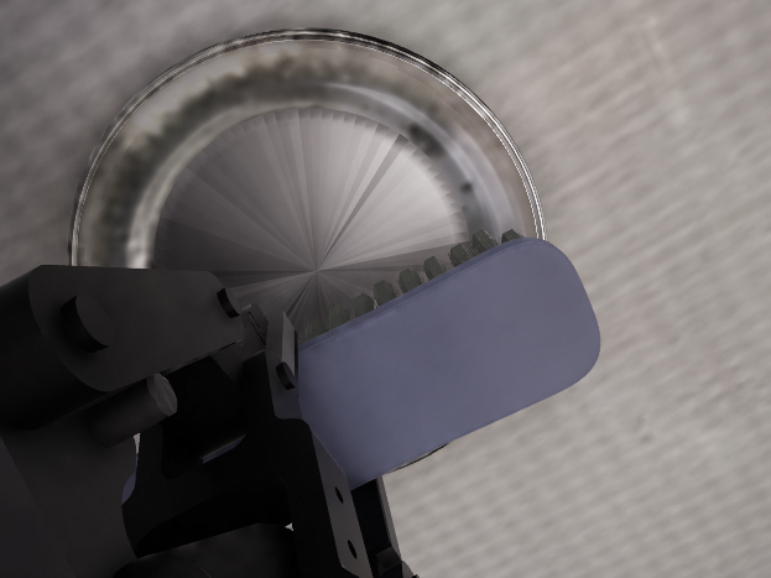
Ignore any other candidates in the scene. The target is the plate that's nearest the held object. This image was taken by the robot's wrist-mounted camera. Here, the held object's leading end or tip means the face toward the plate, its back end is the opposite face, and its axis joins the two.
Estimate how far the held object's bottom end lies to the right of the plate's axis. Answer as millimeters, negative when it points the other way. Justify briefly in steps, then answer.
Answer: Leading end at (383,339), plate at (315,284)
Gap along the axis ≈ 14.2 mm
Pushed straight in, it lands at (379,320)
Its miss has a component of 60.1 px right
Scale that way ≈ 3.47 px/mm
Offset = 60.1 / 3.47 = 17.3 mm
Answer: +17.3
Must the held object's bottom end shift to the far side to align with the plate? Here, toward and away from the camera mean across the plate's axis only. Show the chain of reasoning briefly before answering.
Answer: Leading end at (383,339), plate at (315,284)
Gap along the axis ≈ 14.2 mm
Pushed straight in, it lands at (379,320)
Its miss has a component of 42.6 px to the far side
Scale that way ≈ 3.25 px/mm
Offset = 42.6 / 3.25 = 13.1 mm
Answer: no
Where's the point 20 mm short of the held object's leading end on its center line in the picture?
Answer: (390,371)
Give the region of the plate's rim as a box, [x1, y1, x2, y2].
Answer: [77, 41, 538, 478]
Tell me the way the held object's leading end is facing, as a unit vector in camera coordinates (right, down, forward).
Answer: [-0.09, -0.33, 0.94]
